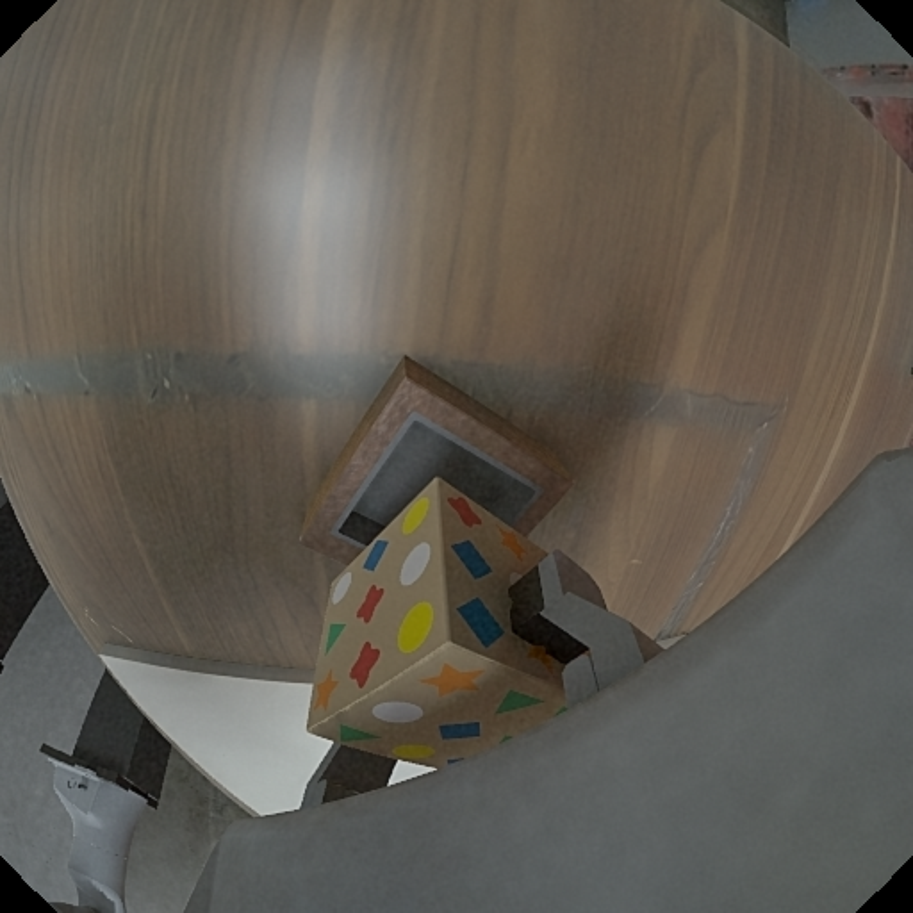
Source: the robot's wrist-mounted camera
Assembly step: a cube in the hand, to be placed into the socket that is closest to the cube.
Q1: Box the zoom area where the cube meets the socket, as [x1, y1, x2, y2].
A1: [120, 340, 660, 880]
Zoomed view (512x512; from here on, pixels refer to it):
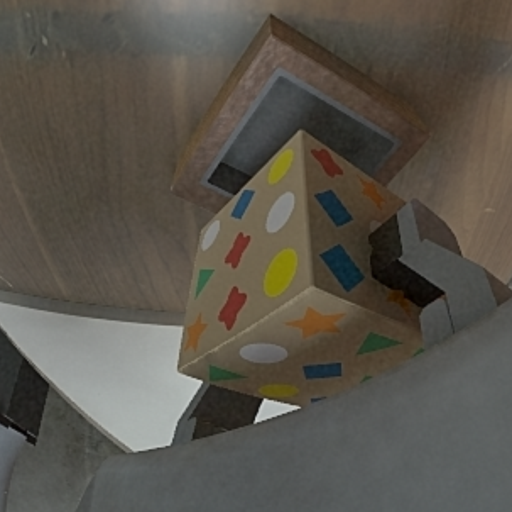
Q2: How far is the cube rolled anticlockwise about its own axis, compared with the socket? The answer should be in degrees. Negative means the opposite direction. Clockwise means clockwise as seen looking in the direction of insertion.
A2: -5.8
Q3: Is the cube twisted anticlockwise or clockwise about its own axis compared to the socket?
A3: clockwise
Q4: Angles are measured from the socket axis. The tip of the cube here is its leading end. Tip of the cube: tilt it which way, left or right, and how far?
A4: 3.2° to the left
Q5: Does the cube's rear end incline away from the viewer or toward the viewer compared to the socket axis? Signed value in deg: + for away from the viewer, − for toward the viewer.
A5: +0.1
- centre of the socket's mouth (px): (300, 164)
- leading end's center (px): (310, 222)
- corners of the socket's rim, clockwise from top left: (280, 74), (395, 143), (316, 230), (206, 182)
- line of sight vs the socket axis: 36.7°
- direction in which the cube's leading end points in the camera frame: [-0.07, -0.49, 0.87]
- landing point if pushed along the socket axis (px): (301, 166)
